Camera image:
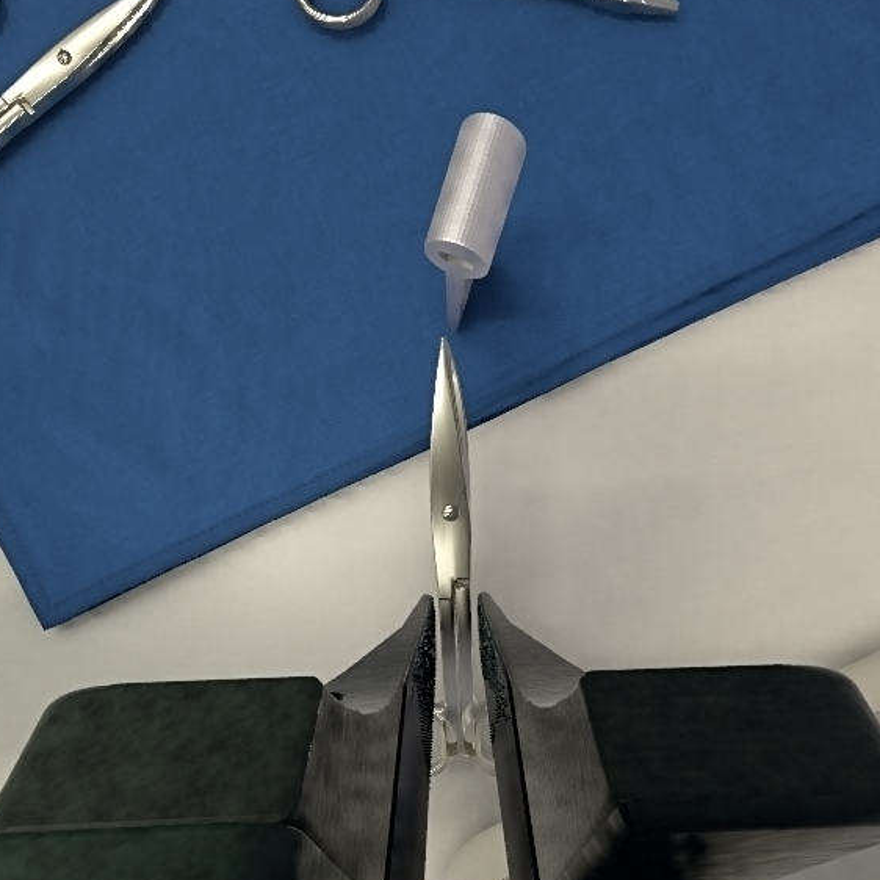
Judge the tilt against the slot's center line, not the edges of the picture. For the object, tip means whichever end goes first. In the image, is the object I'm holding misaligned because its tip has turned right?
No

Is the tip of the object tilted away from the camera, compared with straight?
No

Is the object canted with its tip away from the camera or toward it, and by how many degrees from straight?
Tip toward the camera, 11°

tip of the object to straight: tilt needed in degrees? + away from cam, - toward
+11°

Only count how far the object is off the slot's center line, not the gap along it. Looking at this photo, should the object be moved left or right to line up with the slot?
It should be moved left.

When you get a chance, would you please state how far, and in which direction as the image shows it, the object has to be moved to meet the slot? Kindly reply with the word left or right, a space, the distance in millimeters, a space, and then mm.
left 3.0 mm
